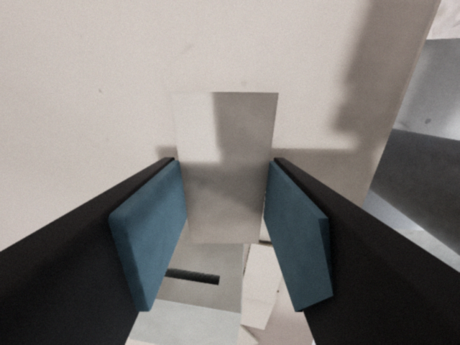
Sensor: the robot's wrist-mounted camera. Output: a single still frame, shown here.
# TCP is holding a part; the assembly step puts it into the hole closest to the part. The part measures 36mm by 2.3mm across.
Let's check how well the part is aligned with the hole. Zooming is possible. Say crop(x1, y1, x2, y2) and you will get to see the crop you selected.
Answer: crop(110, 20, 380, 290)
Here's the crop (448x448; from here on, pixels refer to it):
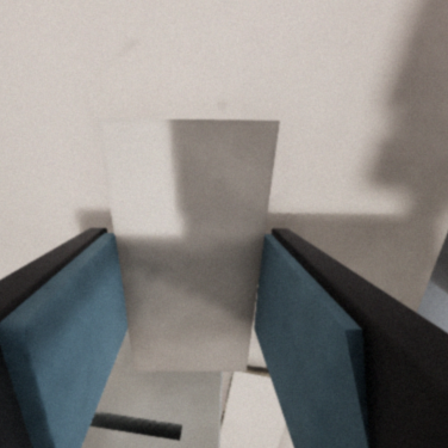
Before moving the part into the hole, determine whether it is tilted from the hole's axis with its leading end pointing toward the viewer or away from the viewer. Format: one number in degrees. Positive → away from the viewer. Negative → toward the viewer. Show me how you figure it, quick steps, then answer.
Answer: Leading end at x=190, y=368
50 mm back along its center line: x=189, y=223
If it were straight, that would be at x=201, y=220
The difference has a component of 2.4 px toward the viewer
At about 1.38 px/mm, that's 2.4 / 1.38 = 1.7 mm
Its tail end leans asin(1.7 / 50) = 2° that way, so its leading end points away from the viewer
Answer: 2
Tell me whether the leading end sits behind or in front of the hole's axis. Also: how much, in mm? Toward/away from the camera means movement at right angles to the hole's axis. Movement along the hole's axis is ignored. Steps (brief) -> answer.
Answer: Leading end at x=190, y=368, hole at x=126, y=423
Gap along the axis ≈ 24.0 mm
Pushed straight in, it lands at x=186, y=416
Its miss has a component of 1.4 px away from the viewer
Scale that way ≈ 2.79 px/mm
Offset = 1.4 / 2.79 = 0.5 mm
Answer: Behind, 0.5 mm
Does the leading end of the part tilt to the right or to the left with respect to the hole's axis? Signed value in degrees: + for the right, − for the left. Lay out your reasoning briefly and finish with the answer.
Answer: Leading end at x=190, y=368
50 mm back along its center line: x=189, y=223
If it were straight, that would be at x=201, y=220
The difference has a component of 13.1 px to the left
At about 4.08 px/mm, that's 13.1 / 4.08 = 3.2 mm
Its tail end leans asin(3.2 / 50) = 4° that way, so its leading end points to the right
Answer: 4
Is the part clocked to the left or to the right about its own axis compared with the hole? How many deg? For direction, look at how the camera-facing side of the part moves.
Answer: Right, 7°
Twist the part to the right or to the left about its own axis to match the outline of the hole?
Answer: Left
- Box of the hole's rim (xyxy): [68, 408, 182, 440]
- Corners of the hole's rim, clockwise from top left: x=76, y=408, x=182, y=424, x=179, y=440, x=68, y=422
